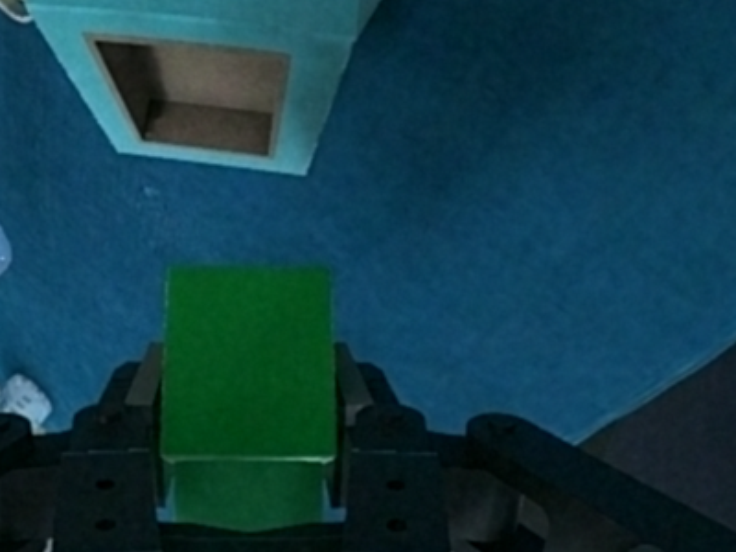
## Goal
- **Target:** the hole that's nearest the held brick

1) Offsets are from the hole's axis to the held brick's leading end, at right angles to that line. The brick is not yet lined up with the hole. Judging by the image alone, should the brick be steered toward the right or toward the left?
Toward the left

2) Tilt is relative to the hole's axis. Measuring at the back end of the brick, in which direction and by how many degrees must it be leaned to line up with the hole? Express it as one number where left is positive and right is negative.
+6°

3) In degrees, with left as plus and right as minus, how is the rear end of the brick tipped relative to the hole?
-6°

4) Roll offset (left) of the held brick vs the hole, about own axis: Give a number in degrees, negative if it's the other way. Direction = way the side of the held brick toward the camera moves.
1

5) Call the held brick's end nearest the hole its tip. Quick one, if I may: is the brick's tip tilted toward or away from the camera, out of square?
Away

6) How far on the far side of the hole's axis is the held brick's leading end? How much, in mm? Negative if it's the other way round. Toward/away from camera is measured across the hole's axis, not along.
10.1

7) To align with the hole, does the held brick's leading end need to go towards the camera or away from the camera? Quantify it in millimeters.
10.1 mm towards

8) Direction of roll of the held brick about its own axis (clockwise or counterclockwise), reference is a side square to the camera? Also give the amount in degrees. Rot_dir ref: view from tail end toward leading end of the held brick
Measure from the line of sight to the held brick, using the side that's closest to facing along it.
0°

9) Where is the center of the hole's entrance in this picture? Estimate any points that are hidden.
[196, 108]

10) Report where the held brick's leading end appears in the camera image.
[248, 310]

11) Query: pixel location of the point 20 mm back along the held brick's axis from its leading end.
[248, 397]

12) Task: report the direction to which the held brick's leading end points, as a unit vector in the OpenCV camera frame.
[0.01, -0.92, 0.38]

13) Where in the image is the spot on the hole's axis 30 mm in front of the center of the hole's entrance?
[176, 239]

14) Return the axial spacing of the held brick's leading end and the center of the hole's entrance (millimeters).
42.7

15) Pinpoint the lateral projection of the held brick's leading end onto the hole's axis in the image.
[168, 297]

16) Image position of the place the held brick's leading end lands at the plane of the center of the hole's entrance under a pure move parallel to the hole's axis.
[271, 132]

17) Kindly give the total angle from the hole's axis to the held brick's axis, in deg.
15
